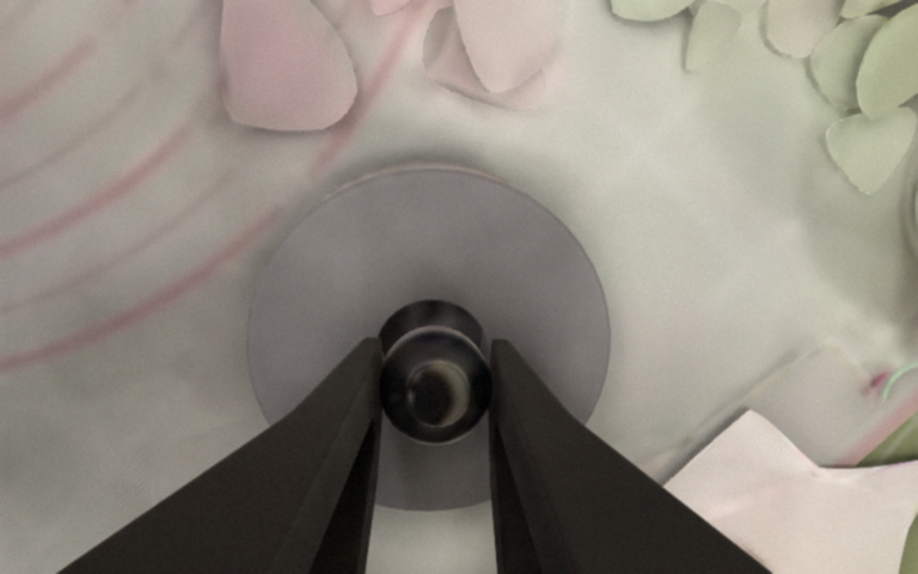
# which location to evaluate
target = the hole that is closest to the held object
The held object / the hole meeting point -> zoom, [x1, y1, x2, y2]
[240, 170, 610, 540]
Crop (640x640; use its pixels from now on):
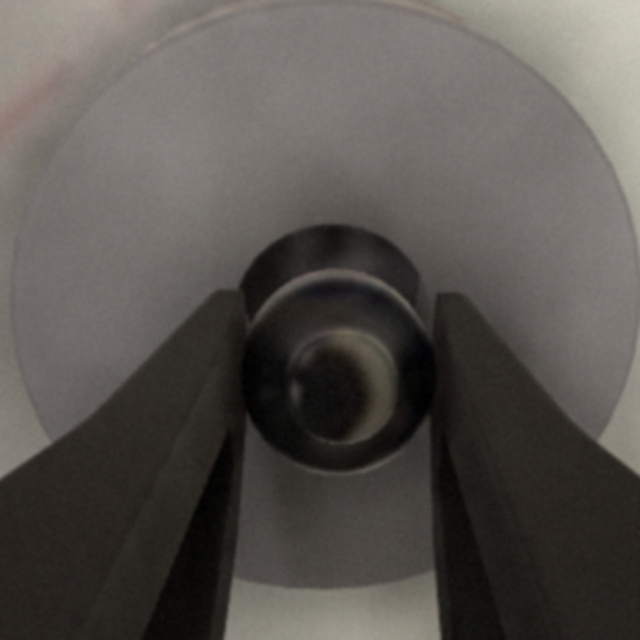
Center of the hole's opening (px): [331, 317]
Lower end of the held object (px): [336, 361]
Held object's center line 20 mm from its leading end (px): [339, 376]
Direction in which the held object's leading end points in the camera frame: [-0.06, 0.07, 1.00]
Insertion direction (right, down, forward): [-0.06, -0.26, 0.96]
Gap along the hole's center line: 4 mm
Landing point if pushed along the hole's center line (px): [335, 346]
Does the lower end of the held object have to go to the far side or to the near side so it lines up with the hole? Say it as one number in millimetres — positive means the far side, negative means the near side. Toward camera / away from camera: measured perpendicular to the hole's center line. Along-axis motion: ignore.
-4
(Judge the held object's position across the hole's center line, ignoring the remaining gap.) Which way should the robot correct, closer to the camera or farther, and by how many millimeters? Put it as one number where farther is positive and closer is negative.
-4 mm
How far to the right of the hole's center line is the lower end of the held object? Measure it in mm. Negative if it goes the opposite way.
0
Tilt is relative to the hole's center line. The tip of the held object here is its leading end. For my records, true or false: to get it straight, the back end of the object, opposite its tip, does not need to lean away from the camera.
False
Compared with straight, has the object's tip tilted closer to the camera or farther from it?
Farther from the camera.
